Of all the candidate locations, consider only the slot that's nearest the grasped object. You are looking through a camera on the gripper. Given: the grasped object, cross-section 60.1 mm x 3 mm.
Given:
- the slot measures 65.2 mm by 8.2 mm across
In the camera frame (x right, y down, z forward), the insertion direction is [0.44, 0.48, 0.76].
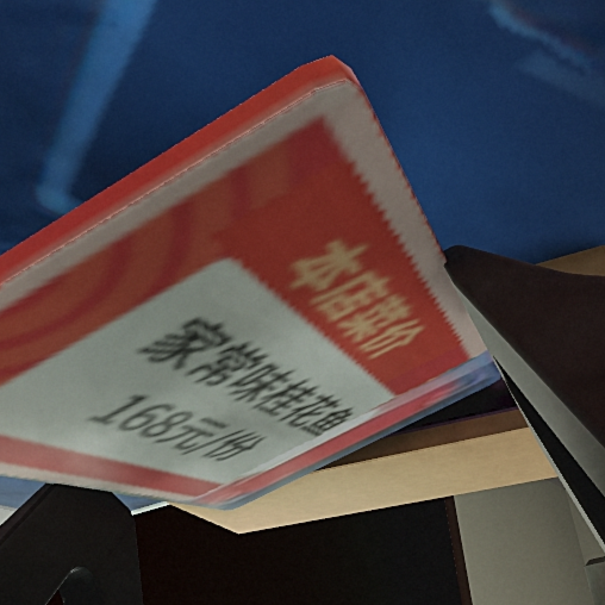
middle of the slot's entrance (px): [356, 420]
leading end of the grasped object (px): [358, 441]
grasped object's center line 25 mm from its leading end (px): [313, 417]
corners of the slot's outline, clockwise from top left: [214, 435], [517, 363], [528, 403], [215, 471]
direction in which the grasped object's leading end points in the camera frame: [0.41, 0.36, 0.84]
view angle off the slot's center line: 27.1°
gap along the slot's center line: 2.5 mm
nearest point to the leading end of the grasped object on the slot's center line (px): [352, 416]
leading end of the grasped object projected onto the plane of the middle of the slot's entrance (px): [362, 444]
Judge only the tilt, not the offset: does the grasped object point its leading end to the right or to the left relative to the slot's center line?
left
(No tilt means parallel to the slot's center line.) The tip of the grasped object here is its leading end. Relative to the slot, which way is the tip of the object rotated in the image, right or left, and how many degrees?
Left, 1.6 degrees
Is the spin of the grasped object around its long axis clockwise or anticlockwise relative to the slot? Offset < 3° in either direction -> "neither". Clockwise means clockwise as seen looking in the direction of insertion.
anticlockwise
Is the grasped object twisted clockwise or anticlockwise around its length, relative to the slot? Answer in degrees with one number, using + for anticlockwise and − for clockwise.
13.8
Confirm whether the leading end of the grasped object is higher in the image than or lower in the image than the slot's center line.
lower
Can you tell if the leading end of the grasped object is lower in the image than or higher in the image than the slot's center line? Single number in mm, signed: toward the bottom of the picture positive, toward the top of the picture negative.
5.1
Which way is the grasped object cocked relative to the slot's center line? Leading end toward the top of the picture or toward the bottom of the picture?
up
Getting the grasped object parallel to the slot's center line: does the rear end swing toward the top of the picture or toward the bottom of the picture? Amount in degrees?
8.8° up
